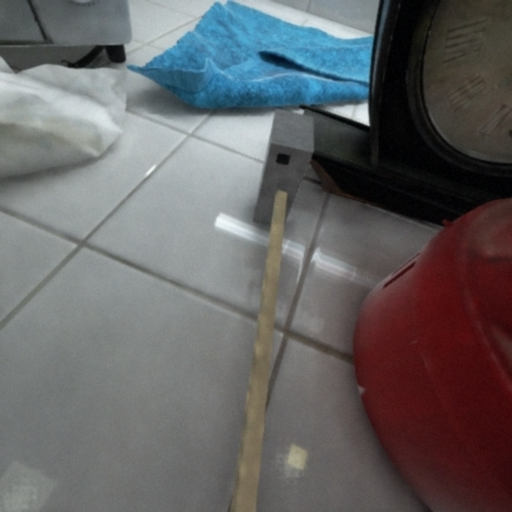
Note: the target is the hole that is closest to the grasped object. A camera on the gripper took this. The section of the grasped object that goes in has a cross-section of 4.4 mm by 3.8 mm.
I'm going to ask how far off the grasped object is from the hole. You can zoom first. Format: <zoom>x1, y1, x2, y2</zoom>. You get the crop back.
<zoom>200, 140, 340, 280</zoom>
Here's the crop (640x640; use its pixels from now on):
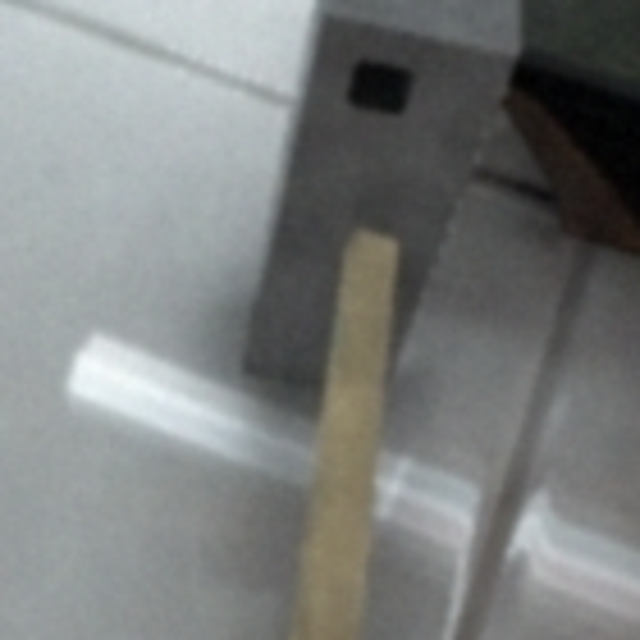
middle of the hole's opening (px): [380, 88]
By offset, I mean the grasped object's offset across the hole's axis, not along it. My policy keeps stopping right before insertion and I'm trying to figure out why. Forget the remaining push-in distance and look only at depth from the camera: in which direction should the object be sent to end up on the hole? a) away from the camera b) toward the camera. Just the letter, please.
b
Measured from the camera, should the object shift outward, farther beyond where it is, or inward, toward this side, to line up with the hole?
Inward
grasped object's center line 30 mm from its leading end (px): [340, 504]
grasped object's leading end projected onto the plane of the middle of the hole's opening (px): [382, 127]
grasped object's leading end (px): [371, 249]
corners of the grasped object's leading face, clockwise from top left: [355, 227], [400, 241], [386, 271], [342, 257]
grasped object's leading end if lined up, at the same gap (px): [368, 210]
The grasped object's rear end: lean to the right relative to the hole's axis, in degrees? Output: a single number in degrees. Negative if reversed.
-1
